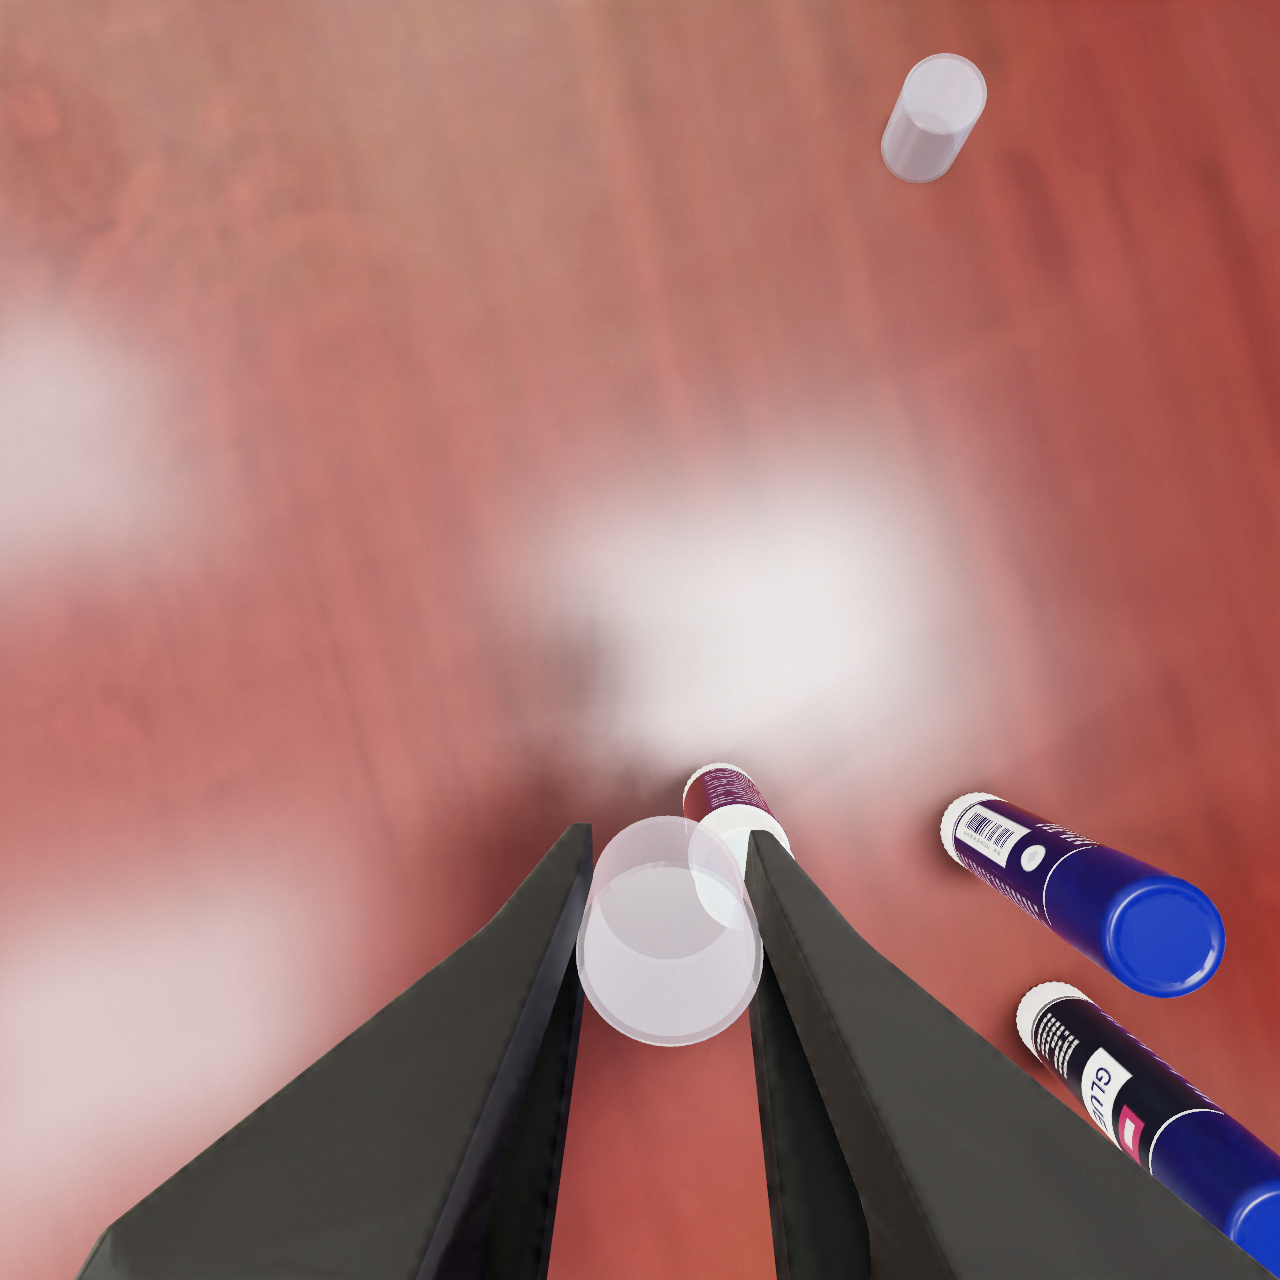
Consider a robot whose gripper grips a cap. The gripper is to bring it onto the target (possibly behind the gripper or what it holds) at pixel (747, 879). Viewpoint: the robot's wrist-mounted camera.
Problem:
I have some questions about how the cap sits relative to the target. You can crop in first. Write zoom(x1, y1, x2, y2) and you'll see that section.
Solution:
zoom(500, 640, 920, 1060)
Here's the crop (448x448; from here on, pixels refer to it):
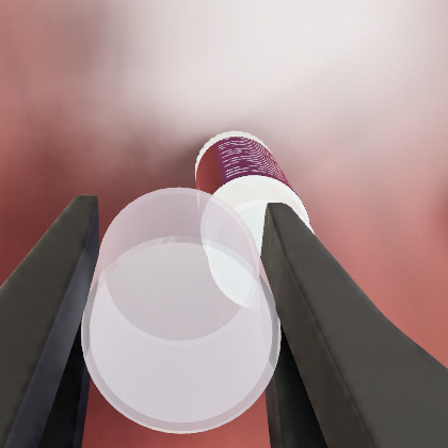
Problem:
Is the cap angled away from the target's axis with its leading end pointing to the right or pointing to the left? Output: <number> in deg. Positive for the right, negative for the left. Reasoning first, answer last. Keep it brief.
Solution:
Leading end at (178, 267)
20 mm back along its center line: (180, 321)
If it were straight, that would be at (177, 315)
The difference has a component of 1.4 px to the right
At about 7.64 px/mm, that's 1.4 / 7.64 = 0.2 mm
Its back end leans asin(0.2 / 20) = 1° that way, so its leading end points to the left
Answer: -1
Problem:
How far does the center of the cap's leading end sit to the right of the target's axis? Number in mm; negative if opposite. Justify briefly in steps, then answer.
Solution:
Leading end at (178, 267), target at (263, 255)
Gap along the axis ≈ 38.6 mm
Pushed straight on, it lands at (179, 207)
Its miss has a component of 74.5 px to the left
Scale that way ≈ 4.94 px/mm
Offset = 74.5 / 4.94 = 15.1 mm
Answer: -15.1
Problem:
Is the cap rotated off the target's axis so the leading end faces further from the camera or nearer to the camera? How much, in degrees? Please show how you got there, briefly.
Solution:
Leading end at (178, 267)
20 mm back along its center line: (180, 321)
If it were straight, that would be at (177, 315)
The difference has a component of 6.1 px further from the camera
At about 7.72 px/mm, that's 6.1 / 7.72 = 0.8 mm
Its back end leans asin(0.8 / 20) = 2° that way, so its leading end points nearer to the camera
Answer: Nearer, 2 degrees
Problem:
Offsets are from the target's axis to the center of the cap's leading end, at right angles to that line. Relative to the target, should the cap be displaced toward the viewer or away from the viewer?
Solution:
Away from the viewer
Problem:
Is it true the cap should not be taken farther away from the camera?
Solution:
No
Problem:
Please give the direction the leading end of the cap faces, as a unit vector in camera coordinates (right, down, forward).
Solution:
[0.02, -0.02, 1.00]
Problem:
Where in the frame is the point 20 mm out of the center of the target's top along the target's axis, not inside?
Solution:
(275, 289)
